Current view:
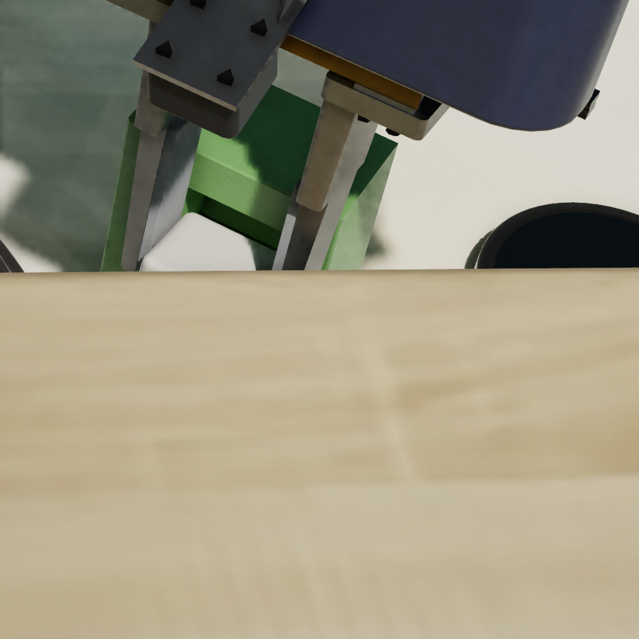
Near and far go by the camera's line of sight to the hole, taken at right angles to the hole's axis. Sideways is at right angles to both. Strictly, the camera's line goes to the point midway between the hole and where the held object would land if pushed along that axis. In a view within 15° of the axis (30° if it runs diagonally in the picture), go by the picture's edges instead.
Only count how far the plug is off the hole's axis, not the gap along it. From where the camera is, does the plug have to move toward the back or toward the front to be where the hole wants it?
front
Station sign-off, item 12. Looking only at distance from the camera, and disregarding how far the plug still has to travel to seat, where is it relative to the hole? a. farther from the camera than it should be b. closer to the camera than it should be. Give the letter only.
a
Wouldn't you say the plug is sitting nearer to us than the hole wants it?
No
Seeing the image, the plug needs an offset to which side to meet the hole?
The left
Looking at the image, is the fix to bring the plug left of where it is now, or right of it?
The fix is to bring it left.
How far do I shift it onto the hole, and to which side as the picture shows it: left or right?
3 mm to the left
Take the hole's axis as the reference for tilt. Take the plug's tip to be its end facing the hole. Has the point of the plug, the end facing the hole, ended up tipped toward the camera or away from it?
Away from it
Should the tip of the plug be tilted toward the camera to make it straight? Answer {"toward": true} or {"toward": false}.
{"toward": true}
